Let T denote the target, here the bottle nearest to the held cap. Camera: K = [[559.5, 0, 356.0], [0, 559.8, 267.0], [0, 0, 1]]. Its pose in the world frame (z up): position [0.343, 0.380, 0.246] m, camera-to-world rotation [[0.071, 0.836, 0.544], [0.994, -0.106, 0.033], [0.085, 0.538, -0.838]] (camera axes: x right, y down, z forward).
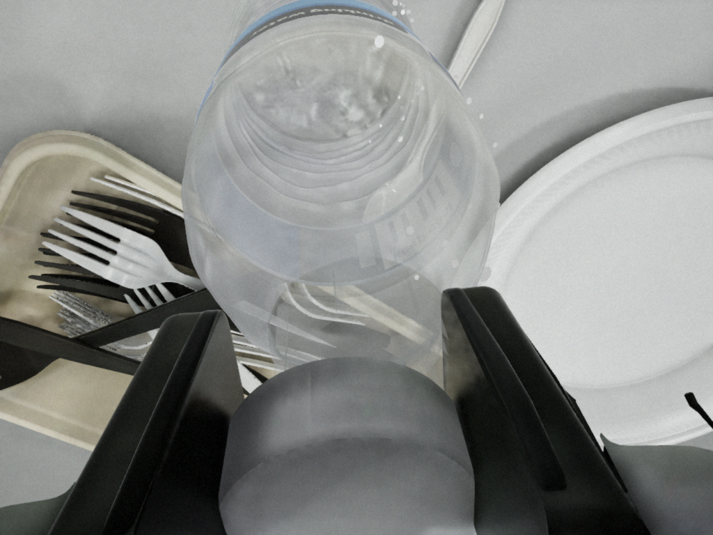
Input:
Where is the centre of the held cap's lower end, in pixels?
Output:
(344, 440)

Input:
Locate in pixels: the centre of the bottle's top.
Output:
(364, 380)

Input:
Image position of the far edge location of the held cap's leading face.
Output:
(353, 509)

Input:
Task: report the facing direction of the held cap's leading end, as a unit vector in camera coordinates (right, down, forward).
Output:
[-0.08, -0.55, 0.83]

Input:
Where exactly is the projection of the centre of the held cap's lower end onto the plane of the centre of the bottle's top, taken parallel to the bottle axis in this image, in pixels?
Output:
(343, 424)

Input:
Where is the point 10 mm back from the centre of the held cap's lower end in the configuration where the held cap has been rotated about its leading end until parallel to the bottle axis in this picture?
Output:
(350, 512)

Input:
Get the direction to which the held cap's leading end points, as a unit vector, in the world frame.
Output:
[-0.01, 0.01, -1.00]

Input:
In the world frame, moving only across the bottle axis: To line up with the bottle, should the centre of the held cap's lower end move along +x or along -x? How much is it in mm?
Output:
-x, 7 mm

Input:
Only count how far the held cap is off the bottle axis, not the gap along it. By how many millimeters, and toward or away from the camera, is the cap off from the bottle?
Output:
7 mm away from the camera.

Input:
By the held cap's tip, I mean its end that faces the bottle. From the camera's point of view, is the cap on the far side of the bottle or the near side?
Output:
The far side

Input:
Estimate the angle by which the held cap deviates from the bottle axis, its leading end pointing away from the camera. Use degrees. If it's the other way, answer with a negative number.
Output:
0
